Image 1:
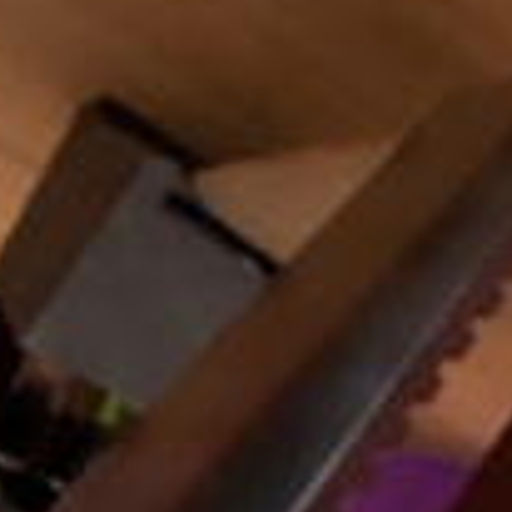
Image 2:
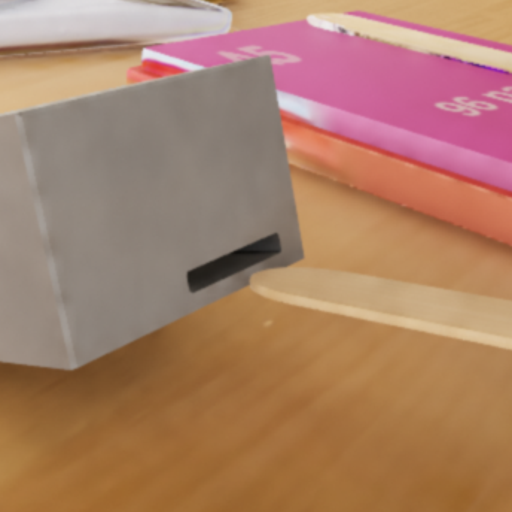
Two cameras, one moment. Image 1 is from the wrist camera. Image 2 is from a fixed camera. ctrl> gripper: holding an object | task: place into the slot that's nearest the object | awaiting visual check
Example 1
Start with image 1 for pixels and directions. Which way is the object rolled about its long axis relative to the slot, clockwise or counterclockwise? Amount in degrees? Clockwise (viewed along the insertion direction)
9° clockwise
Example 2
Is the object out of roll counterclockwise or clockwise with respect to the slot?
clockwise
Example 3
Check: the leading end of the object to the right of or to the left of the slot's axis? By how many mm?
0.5 mm right
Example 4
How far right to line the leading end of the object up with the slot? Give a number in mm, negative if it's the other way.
-0.5
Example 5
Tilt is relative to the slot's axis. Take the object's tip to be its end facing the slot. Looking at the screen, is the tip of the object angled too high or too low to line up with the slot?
Too low
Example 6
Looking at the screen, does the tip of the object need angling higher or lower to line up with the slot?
Higher
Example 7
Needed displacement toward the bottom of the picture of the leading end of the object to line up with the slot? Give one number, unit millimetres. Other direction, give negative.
3.7
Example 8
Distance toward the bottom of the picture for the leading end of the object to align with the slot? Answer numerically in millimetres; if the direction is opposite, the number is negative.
3.7
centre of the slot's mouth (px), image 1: (222, 235)
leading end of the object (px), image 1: (229, 220)
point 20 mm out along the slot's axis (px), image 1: (259, 265)
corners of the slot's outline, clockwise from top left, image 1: (170, 189), (282, 261), (271, 279), (157, 207)
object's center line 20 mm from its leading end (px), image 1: (268, 220)
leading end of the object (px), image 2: (258, 275)
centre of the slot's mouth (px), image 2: (236, 261)
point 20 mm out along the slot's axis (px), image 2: (328, 260)
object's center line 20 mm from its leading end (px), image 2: (361, 294)
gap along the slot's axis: 3.0 mm
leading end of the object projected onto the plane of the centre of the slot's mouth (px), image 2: (245, 275)
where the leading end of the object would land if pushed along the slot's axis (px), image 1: (224, 217)
